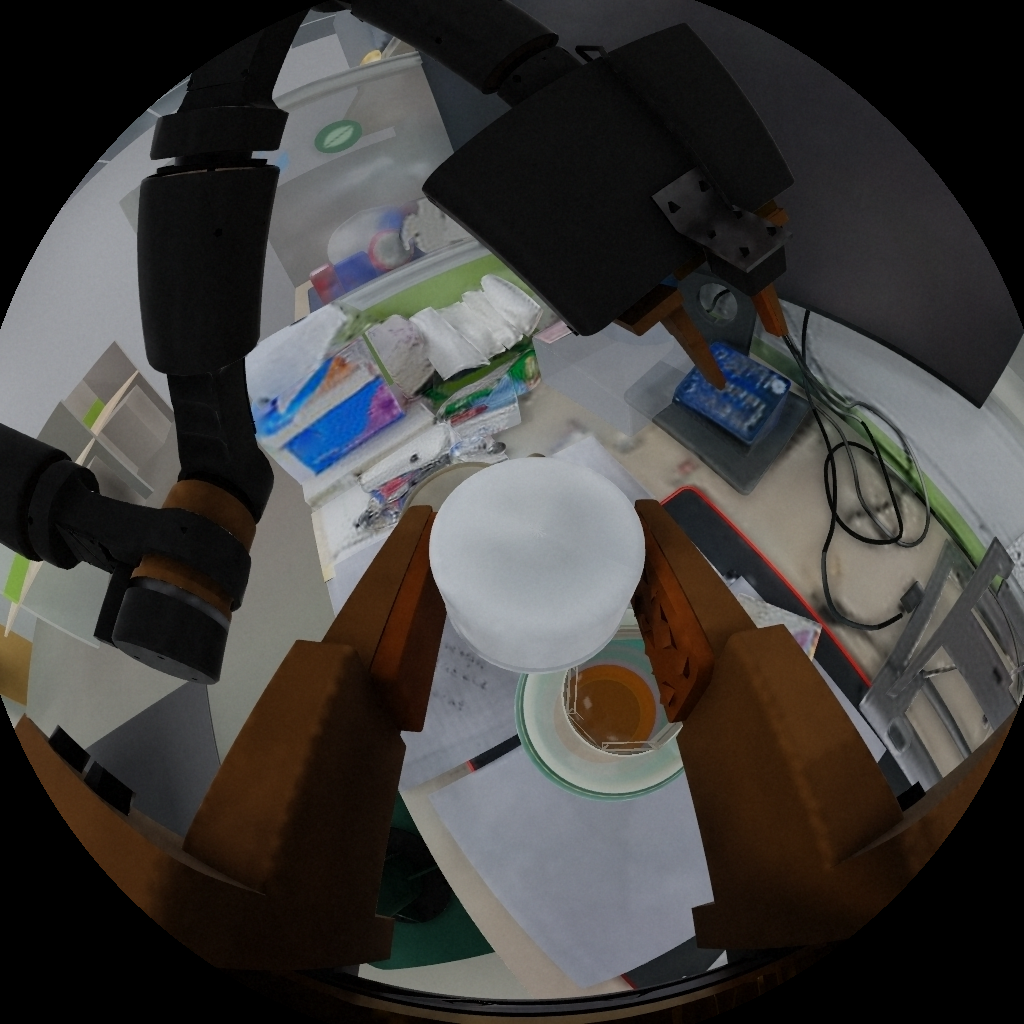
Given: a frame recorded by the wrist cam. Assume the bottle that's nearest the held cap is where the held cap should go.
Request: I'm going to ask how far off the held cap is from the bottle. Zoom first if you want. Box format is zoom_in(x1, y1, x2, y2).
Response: zoom_in(330, 390, 740, 800)
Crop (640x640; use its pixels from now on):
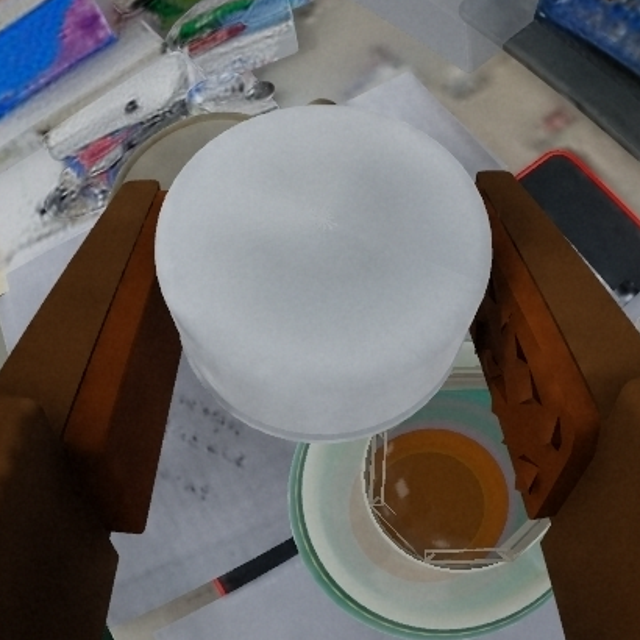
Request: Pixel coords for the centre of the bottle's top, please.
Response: (472, 463)
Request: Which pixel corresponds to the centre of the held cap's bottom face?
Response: (322, 304)
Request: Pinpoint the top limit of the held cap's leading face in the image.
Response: (318, 190)
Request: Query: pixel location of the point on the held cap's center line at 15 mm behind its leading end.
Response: (323, 225)
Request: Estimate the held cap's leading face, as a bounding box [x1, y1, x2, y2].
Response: [180, 190, 464, 445]
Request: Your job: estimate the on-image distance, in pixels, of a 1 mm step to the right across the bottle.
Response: 8.7
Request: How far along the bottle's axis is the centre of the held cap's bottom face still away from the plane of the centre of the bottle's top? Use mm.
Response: Hard to tell from nearly end-on: roughly 4 to 15 mm. A look from the side would help.
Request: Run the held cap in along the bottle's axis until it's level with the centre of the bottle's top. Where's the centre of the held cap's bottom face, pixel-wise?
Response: (335, 337)
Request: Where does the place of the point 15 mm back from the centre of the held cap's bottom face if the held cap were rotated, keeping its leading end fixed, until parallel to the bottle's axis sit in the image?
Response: (296, 239)
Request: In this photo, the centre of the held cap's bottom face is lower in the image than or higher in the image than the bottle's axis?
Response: higher
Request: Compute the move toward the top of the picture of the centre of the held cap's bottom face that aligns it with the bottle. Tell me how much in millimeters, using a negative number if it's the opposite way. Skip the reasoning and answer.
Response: -16.9
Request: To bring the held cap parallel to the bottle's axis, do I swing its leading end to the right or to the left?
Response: right
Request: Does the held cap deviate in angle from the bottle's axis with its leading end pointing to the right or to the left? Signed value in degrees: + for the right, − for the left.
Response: -9
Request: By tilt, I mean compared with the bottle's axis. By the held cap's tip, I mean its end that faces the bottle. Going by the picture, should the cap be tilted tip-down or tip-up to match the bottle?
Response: tip-up
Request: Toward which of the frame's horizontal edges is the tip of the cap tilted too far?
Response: Toward the bottom edge
